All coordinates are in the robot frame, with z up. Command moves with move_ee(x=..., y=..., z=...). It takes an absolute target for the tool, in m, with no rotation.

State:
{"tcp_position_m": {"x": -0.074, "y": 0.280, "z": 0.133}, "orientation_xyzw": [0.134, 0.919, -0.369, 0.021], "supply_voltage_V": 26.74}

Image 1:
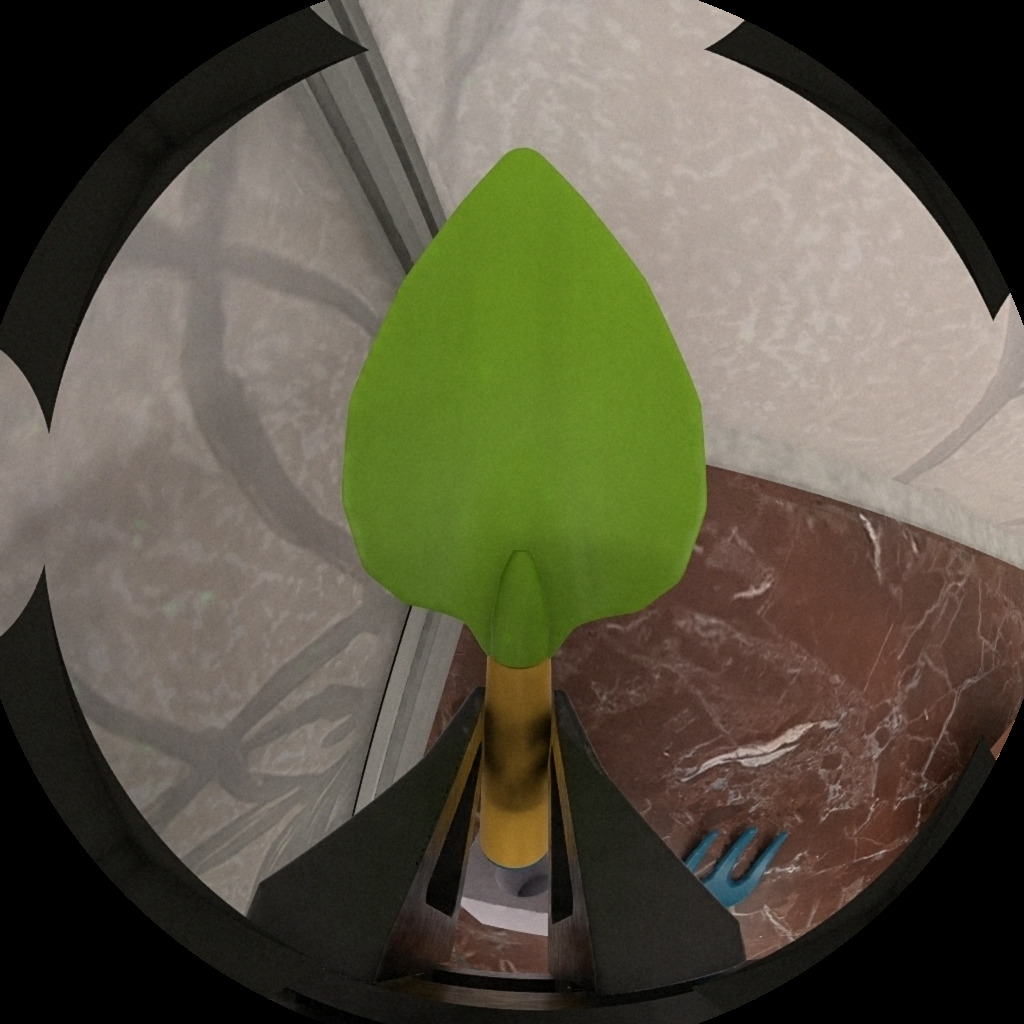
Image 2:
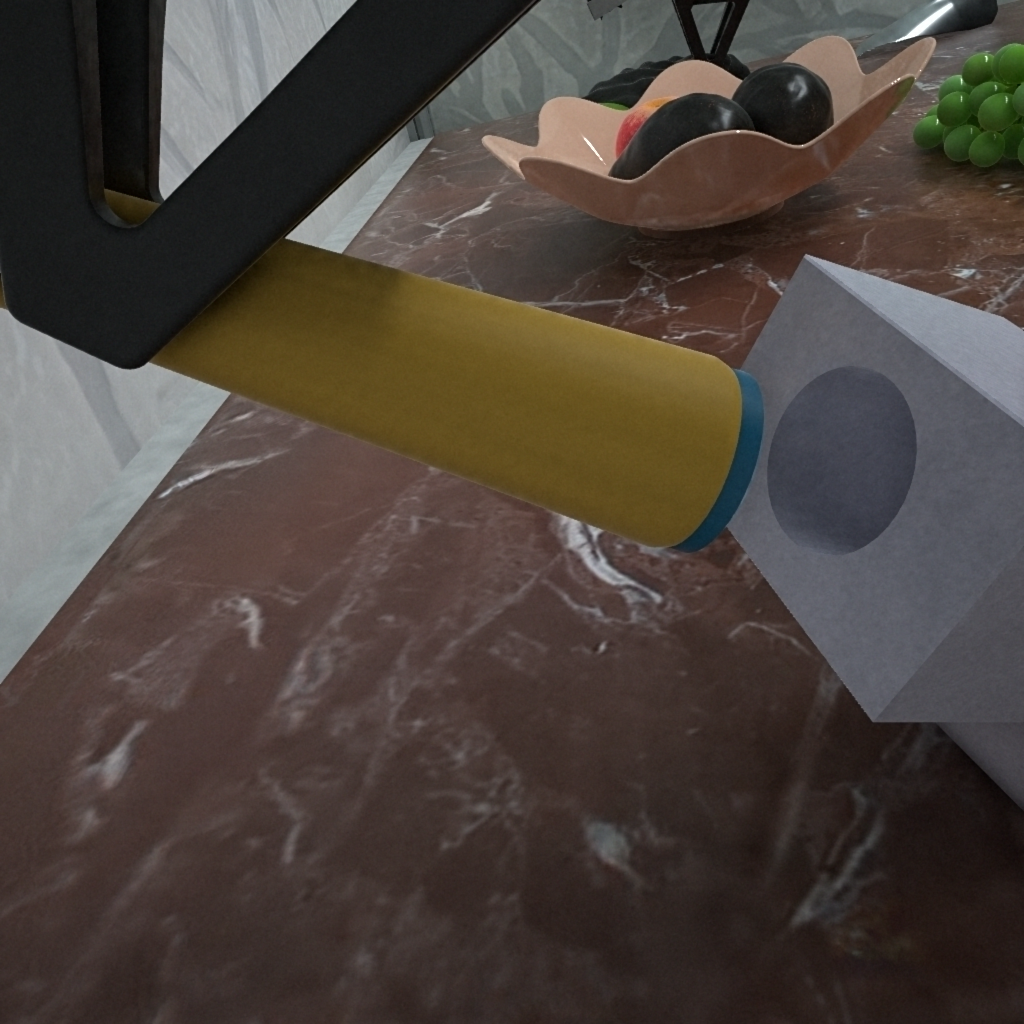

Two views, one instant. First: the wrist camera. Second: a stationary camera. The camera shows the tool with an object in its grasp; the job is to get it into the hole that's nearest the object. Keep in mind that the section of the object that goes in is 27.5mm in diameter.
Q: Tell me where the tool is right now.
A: {"x": -0.074, "y": 0.280, "z": 0.133}
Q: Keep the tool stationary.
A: move_ee(x=-0.074, y=0.280, z=0.133)
